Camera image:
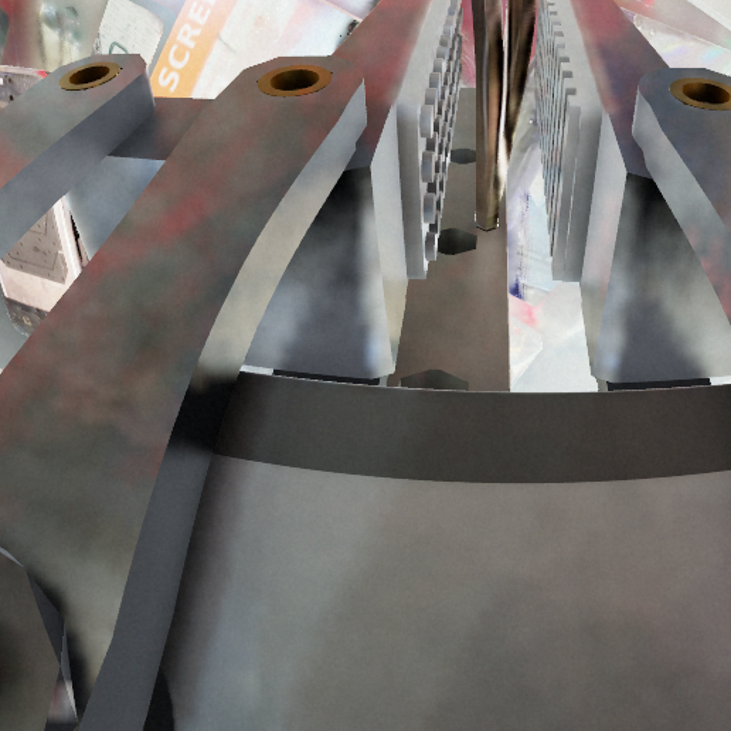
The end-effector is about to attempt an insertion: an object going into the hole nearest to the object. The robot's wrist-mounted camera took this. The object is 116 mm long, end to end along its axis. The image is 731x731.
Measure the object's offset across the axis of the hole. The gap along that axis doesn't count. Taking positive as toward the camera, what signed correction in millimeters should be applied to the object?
+5.2 mm
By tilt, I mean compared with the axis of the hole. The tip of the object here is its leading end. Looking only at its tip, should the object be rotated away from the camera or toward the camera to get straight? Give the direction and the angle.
Toward the camera, 10°
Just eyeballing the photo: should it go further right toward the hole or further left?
It should go further left.
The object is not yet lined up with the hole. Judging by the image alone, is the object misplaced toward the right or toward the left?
Toward the right
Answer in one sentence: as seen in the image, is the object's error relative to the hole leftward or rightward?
Its error is rightward.
